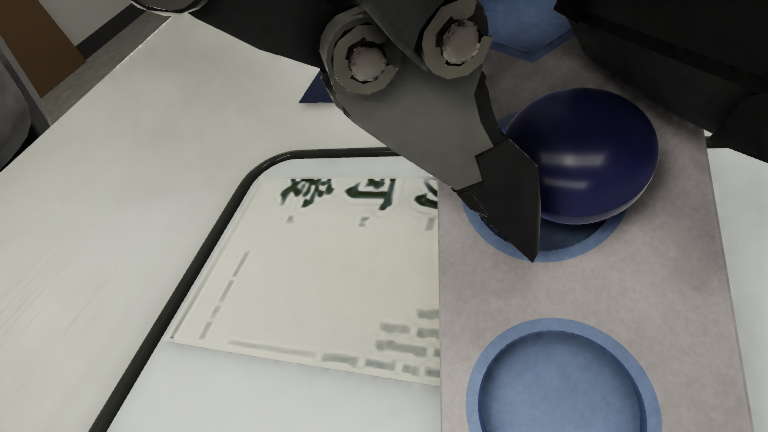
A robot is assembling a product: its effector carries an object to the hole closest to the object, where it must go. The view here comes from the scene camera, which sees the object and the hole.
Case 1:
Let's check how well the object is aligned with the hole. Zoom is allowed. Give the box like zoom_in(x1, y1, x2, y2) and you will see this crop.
zoom_in(378, 0, 768, 390)
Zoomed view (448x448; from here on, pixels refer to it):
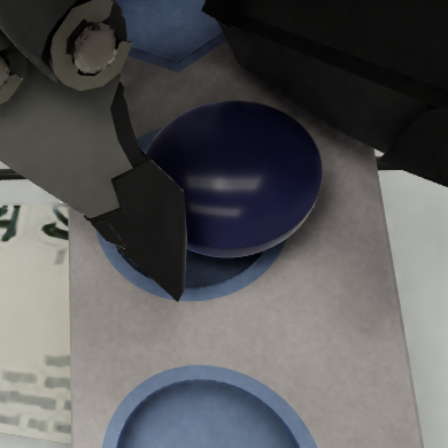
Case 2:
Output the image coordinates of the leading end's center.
x=225, y=187
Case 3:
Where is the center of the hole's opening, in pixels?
x=187, y=208
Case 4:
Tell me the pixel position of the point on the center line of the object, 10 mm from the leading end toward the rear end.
x=227, y=160
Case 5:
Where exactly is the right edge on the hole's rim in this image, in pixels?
x=276, y=216
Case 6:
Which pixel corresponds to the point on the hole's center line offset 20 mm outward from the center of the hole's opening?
x=189, y=171
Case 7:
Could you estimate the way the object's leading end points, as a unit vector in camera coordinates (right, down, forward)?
[0.30, 0.38, 0.87]
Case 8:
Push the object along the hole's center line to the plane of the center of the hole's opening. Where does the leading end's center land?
x=223, y=198
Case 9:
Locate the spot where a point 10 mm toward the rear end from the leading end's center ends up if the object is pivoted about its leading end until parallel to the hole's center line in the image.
x=229, y=167
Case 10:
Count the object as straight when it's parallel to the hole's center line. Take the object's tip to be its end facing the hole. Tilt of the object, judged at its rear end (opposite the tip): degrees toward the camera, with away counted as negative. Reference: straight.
-8°
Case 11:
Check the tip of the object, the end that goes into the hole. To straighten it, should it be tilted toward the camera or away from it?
Away from it
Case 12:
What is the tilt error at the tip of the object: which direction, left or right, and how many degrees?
Right, 2°
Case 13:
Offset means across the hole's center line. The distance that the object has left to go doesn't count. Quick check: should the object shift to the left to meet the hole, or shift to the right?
It should shift to the left.
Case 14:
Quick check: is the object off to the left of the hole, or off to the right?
It's off to the right.
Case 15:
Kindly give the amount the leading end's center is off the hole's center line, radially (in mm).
6.9 mm
